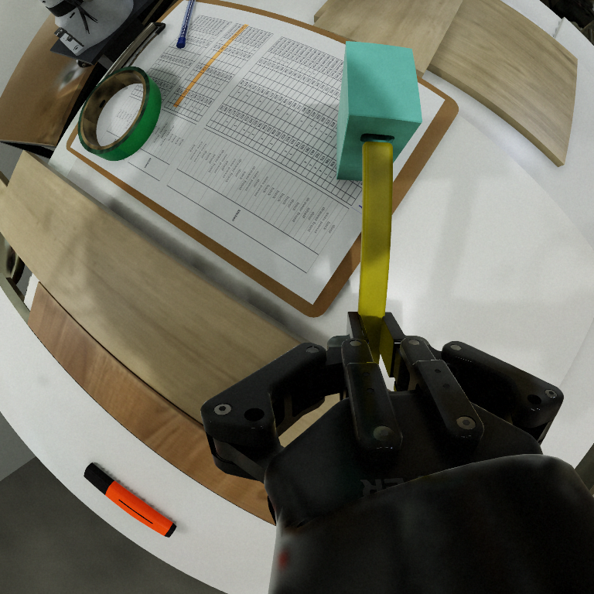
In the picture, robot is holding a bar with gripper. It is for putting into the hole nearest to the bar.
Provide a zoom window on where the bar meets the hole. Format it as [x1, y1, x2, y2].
[320, 110, 490, 280]
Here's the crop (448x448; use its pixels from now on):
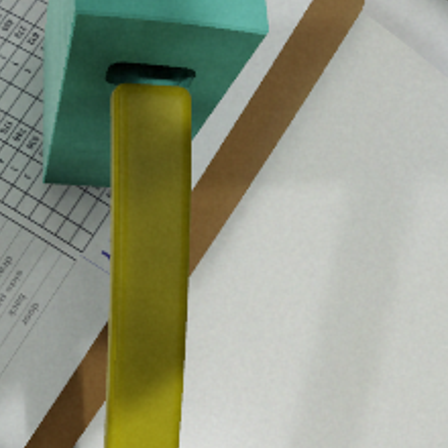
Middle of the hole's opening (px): (150, 76)
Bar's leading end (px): (150, 86)
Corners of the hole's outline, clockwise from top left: (110, 60), (199, 69), (186, 91), (103, 84)
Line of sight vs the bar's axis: 80°
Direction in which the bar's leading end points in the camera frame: [-0.01, -0.94, -0.34]
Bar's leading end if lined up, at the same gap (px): (150, 81)
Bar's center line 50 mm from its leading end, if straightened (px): (151, 340)
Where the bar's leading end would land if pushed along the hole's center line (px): (150, 81)
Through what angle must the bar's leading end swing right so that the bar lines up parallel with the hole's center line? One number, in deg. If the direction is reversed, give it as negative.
-1
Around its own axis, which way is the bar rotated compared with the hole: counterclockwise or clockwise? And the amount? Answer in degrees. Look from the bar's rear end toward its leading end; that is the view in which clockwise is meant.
0°
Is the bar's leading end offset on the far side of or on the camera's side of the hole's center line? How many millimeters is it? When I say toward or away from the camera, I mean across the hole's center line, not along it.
Far side, 2 mm
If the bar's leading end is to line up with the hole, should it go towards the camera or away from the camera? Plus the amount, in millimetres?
Towards, 2 mm
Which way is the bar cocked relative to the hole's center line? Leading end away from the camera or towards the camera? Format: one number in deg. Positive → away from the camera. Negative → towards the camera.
-14
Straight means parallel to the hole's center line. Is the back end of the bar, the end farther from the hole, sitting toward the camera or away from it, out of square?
Away from it
